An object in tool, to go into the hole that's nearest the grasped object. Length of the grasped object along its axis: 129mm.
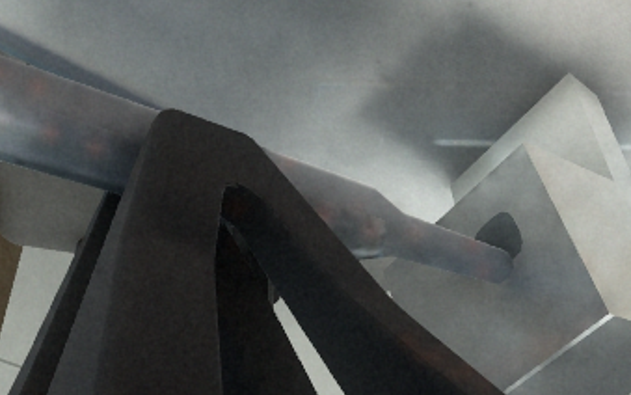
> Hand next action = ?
Move the object 4.0 mm up in the image and 4.2 mm away from the camera. Then slide it straight in.
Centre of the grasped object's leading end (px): (502, 268)
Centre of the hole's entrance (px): (497, 242)
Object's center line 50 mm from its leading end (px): (275, 195)
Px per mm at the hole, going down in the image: 5.5
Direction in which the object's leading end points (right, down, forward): [0.77, 0.23, 0.59]
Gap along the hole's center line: 1.1 mm
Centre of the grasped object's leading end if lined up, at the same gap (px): (493, 241)
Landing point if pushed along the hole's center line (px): (507, 269)
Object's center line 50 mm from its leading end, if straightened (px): (279, 198)
